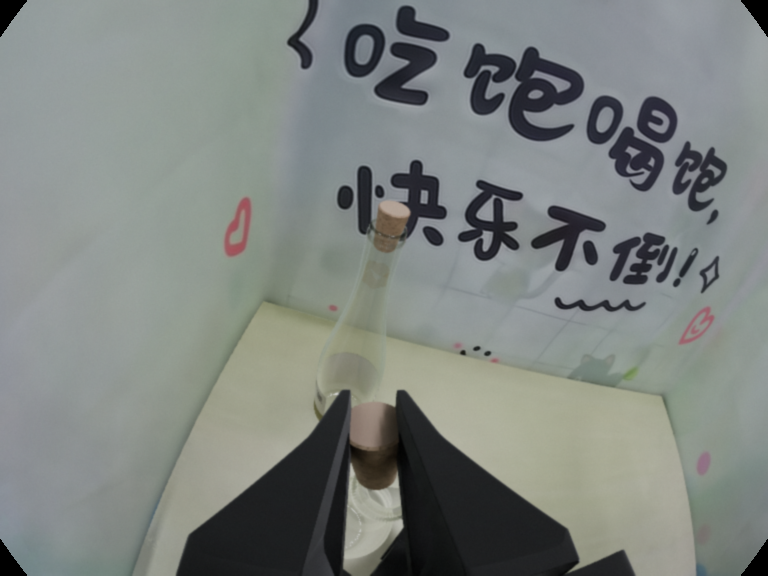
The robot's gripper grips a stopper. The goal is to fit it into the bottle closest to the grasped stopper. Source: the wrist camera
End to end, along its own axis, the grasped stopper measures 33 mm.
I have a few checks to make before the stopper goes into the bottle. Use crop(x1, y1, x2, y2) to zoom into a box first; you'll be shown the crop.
crop(300, 370, 460, 530)
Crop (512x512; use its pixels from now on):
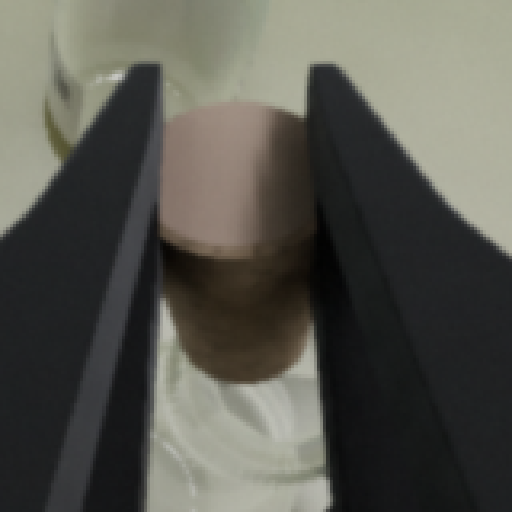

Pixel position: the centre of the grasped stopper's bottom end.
[244, 333]

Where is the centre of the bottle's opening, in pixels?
[292, 368]

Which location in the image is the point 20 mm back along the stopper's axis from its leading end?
[239, 244]

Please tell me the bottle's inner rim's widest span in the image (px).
161

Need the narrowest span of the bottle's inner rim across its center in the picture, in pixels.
149

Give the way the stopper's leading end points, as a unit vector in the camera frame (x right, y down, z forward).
[0.01, 0.91, 0.41]

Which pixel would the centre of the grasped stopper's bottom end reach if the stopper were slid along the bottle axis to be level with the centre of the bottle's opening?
[234, 344]

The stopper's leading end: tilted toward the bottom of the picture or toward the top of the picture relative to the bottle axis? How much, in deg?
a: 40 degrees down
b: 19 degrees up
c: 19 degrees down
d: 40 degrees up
c

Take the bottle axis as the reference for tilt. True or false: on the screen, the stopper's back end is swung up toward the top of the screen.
True

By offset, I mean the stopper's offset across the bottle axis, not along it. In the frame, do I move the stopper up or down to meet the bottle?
down

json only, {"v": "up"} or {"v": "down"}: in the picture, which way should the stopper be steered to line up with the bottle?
{"v": "down"}

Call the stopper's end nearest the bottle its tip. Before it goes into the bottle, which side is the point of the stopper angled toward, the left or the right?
It's angled toward the right.

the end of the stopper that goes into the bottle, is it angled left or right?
right

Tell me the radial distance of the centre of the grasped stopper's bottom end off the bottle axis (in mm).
8.5
